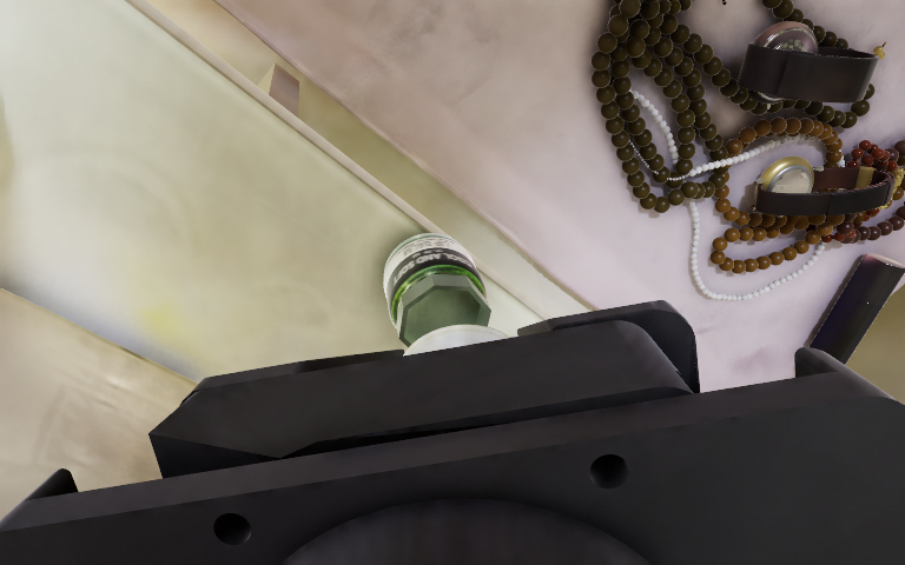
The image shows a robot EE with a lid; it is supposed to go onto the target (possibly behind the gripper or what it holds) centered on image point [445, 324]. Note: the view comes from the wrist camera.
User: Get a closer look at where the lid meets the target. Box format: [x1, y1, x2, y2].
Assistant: [300, 210, 560, 470]
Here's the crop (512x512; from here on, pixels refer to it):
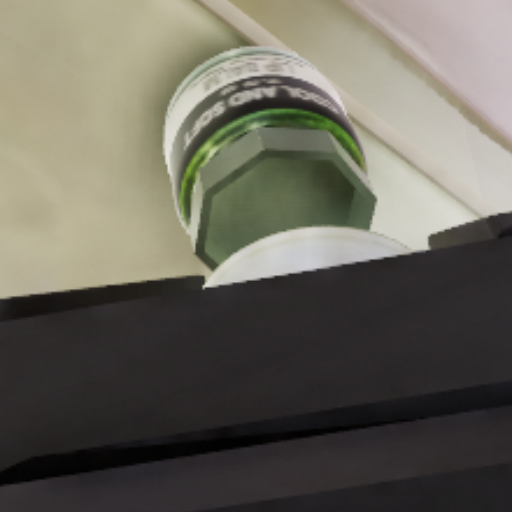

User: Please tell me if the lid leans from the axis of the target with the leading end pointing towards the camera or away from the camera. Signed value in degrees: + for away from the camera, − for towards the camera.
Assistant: -5

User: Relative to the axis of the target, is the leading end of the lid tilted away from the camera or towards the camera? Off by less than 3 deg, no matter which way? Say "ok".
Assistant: Towards

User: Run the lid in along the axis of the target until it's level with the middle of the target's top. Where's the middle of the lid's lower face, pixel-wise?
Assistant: [287, 224]

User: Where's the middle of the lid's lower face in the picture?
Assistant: [319, 317]

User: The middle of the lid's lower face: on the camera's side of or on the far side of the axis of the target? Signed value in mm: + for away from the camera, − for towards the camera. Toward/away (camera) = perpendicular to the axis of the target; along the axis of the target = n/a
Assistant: 0

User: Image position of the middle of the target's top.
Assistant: [286, 226]

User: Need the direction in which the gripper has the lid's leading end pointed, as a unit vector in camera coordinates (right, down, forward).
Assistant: [-0.06, -0.62, 0.78]

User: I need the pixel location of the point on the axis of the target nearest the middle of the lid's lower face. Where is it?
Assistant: [317, 319]

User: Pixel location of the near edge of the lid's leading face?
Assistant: [287, 228]

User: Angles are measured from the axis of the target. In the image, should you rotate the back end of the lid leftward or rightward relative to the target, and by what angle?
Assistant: Rightward, 10°

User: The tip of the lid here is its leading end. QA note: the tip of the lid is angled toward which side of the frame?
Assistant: Right
